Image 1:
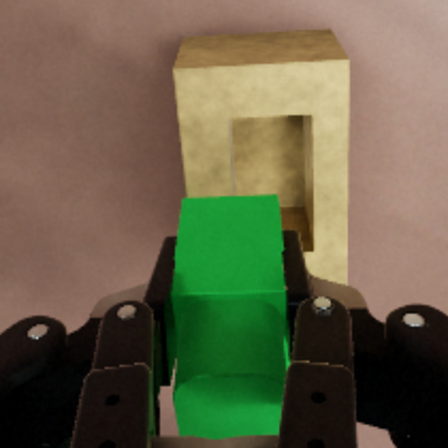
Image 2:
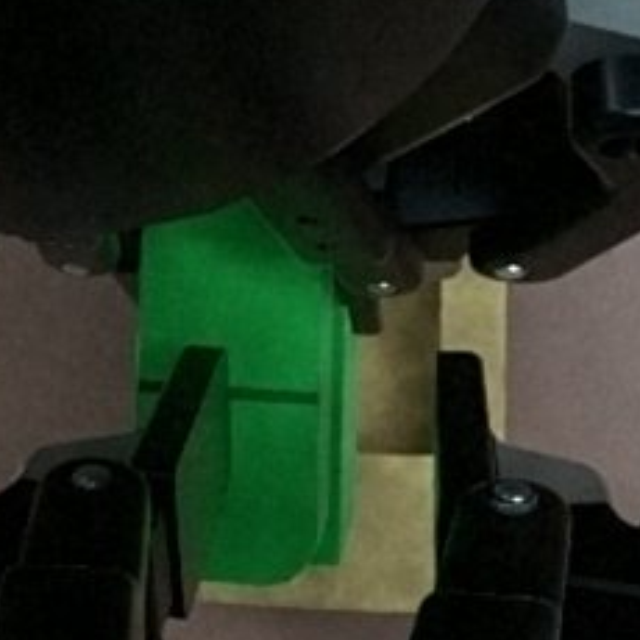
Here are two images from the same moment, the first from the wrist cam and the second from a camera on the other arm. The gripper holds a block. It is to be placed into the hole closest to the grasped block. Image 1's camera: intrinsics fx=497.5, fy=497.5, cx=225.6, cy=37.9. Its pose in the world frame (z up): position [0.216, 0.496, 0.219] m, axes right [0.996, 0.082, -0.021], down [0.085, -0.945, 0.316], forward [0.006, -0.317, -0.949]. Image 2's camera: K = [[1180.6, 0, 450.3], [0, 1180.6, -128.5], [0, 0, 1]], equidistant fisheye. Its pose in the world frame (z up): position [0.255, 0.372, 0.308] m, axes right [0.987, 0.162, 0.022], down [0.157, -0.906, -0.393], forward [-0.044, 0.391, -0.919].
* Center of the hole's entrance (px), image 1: (273, 188)
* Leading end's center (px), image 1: (235, 265)
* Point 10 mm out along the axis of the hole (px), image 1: (274, 204)
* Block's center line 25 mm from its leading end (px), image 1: (235, 332)
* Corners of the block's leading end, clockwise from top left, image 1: (182, 197), (278, 193), (281, 325), (198, 327)
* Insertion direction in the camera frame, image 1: [0.02, -0.32, 0.95]
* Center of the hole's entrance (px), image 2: (366, 308)
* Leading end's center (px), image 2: (275, 355)
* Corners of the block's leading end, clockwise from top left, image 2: (200, 189), (362, 197), (354, 517), (191, 506)
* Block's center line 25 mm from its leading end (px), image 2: (256, 369)
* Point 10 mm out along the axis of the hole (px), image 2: (363, 307)
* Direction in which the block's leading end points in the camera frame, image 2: [-0.02, 0.30, 0.95]
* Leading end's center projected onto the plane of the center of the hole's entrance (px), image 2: (291, 355)
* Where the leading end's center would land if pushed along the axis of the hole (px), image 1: (235, 212)

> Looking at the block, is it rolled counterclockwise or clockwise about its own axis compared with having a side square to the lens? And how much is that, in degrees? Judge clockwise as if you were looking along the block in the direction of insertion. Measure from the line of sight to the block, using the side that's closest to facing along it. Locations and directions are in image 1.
3° counterclockwise

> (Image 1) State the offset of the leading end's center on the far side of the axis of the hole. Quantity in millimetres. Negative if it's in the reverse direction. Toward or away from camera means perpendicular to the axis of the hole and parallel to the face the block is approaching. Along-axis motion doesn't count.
+11.0

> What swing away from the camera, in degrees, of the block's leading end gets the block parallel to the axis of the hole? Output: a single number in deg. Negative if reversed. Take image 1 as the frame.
+5
